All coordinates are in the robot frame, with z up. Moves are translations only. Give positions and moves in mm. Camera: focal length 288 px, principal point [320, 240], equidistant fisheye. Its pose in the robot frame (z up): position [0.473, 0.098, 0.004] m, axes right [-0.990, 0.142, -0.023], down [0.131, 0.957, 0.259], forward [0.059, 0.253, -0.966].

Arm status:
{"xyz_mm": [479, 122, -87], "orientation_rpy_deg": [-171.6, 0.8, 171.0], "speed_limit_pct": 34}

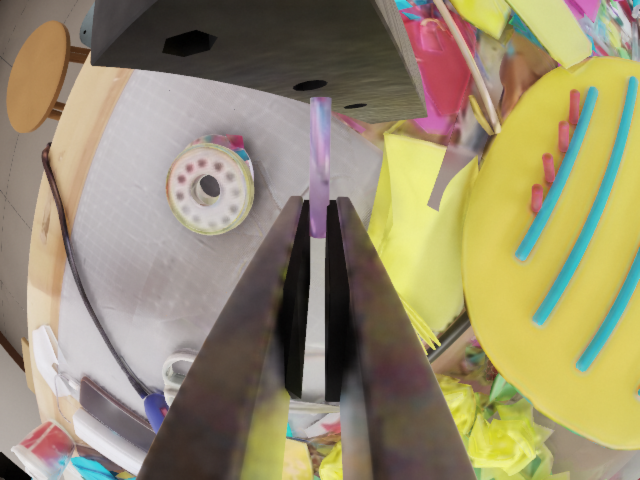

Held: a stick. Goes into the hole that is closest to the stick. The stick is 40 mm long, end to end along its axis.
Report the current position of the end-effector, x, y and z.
[479, 122, -87]

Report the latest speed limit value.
34%
